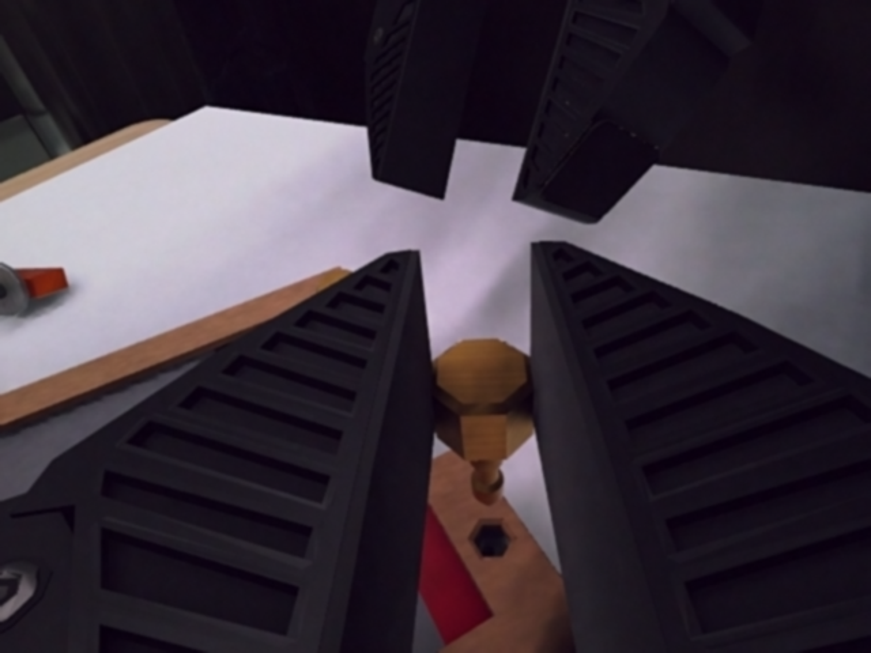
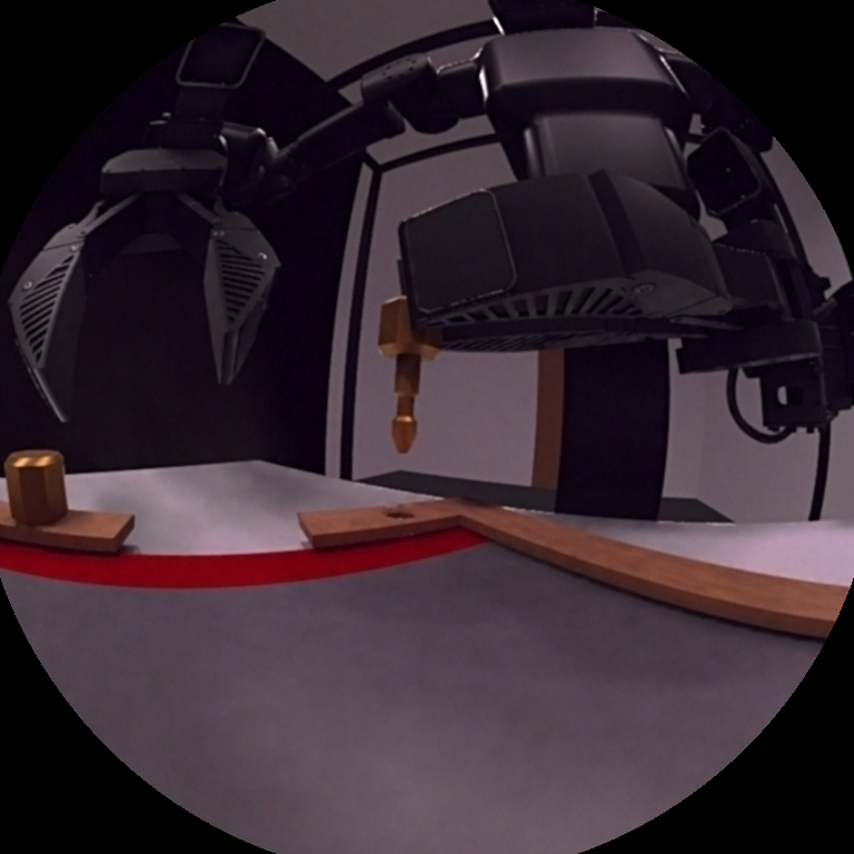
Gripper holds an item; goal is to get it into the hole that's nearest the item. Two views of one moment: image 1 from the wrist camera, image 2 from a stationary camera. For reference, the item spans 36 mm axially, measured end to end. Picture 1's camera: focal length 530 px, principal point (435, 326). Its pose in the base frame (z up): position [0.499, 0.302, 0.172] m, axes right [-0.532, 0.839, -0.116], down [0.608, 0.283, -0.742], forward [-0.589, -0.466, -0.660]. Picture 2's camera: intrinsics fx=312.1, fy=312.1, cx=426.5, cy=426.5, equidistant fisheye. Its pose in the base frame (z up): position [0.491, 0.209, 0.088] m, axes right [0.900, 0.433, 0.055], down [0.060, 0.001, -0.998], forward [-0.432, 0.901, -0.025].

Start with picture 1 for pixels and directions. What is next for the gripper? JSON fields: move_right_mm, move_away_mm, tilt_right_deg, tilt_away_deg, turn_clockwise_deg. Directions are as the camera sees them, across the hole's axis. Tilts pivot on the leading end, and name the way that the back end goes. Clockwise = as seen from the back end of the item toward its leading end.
{"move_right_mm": 0.0, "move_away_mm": -0.1, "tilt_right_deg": -1, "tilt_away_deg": 0, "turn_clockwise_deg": 0}

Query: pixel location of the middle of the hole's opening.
(492, 538)

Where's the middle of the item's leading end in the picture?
(488, 500)

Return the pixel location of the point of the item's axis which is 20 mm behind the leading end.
(484, 437)

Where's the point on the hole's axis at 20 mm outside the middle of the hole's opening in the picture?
(487, 486)

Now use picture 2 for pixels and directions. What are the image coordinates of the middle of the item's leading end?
(402, 453)

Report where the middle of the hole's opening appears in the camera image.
(400, 512)

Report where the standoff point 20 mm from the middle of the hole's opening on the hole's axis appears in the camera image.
(404, 431)

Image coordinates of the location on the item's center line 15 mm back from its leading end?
(406, 390)

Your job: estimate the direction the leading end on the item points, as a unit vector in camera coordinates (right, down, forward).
[-0.06, 1.00, 0.00]

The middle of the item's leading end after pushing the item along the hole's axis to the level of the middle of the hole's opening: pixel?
(400, 512)

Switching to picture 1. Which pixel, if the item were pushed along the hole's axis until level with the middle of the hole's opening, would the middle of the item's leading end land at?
(492, 537)
